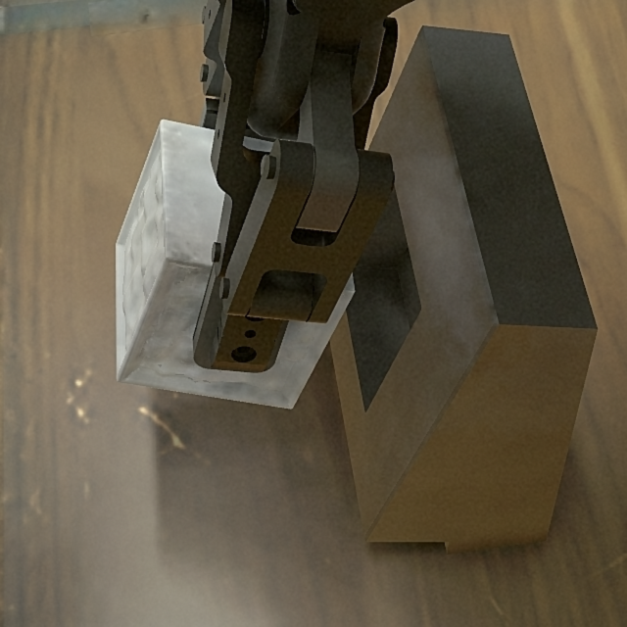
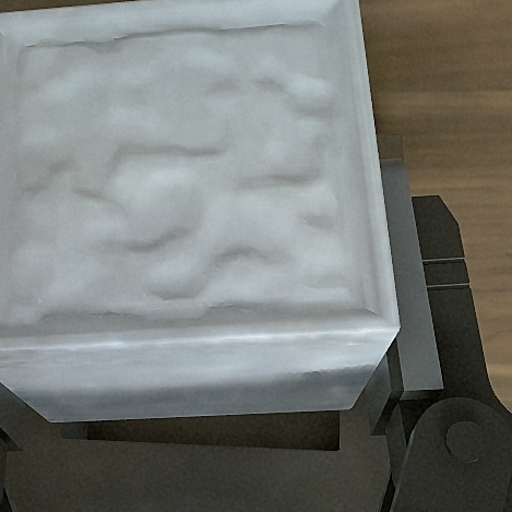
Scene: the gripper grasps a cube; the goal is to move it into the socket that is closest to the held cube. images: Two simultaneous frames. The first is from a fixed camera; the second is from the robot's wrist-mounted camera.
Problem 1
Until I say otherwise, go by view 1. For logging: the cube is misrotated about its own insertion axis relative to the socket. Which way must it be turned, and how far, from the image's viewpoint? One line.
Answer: clockwise 6 degrees

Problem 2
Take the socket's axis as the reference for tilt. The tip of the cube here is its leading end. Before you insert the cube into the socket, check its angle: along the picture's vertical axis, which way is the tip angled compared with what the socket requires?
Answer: Down

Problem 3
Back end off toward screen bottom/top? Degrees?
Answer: Toward screen top, 7°

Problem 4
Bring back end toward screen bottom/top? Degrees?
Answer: Toward screen bottom, 7°
